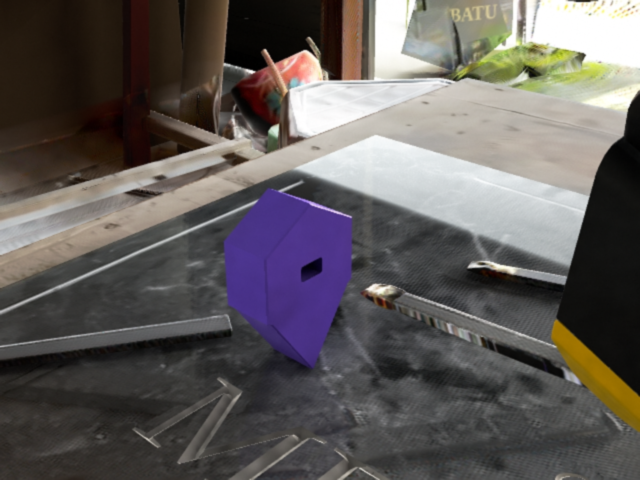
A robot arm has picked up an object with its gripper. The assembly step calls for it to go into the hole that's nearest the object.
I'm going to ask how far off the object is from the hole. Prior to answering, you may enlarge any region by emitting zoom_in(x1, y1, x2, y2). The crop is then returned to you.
zoom_in(240, 170, 440, 370)
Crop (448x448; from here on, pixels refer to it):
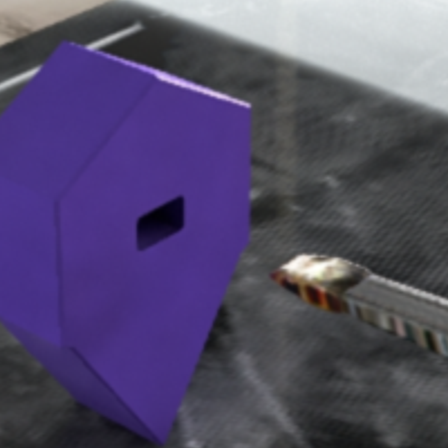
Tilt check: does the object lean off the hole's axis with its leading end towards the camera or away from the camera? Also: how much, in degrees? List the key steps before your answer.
Leading end at (284, 265)
20 mm back along its center line: (418, 317)
If it were straight, that would be at (415, 322)
The difference has a component of 0.9 px away from the camera
At about 4.1 px/mm, that's 0.9 / 4.1 = 0.2 mm
Its back end leans asin(0.2 / 20) = 1° that way, so its leading end points towards the camera
So: Towards, 1°
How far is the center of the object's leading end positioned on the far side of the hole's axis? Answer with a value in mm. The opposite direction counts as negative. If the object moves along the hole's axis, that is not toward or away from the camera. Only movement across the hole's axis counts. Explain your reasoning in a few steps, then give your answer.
Leading end at (284, 265), hole at (160, 223)
Gap along the axis ≈ 15.6 mm
Pushed straight in, it lands at (191, 225)
Its miss has a component of 29.1 px away from the camera
Scale that way ≈ 4.63 px/mm
Offset = 29.1 / 4.63 = 6.3 mm
So: 6.3
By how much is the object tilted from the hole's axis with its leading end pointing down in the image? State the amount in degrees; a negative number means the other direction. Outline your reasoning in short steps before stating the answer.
Leading end at (284, 265)
20 mm back along its center line: (418, 317)
If it were straight, that would be at (415, 322)
The difference has a component of 6.1 px up in the image
At about 8.45 px/mm, that's 6.1 / 8.45 = 0.7 mm
Its back end leans asin(0.7 / 20) = 2° that way, so its leading end points down in the image
So: 2
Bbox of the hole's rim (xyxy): [136, 193, 184, 254]
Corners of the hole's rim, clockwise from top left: (136, 218), (184, 193), (184, 228), (137, 254)
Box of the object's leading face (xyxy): [268, 251, 300, 280]
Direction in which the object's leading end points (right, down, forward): [-0.76, -0.27, 0.59]
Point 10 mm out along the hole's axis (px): (220, 249)
